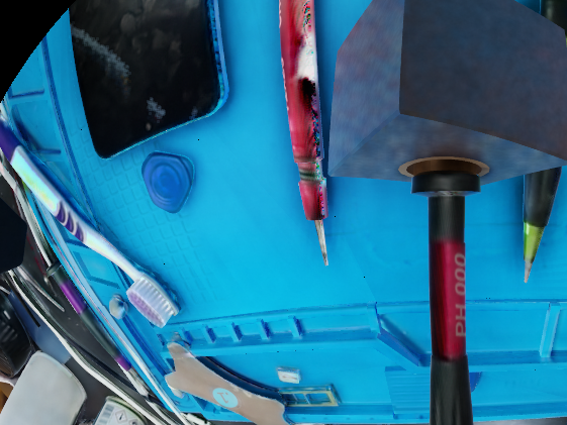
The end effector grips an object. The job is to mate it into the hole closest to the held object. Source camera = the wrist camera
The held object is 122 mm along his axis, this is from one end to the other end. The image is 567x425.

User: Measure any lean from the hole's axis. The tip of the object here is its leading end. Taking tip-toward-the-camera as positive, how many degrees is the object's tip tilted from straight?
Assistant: 9 degrees

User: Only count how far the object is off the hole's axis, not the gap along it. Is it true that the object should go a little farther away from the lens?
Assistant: Yes

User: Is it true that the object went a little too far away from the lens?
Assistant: No

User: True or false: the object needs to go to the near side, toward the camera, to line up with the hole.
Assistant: False
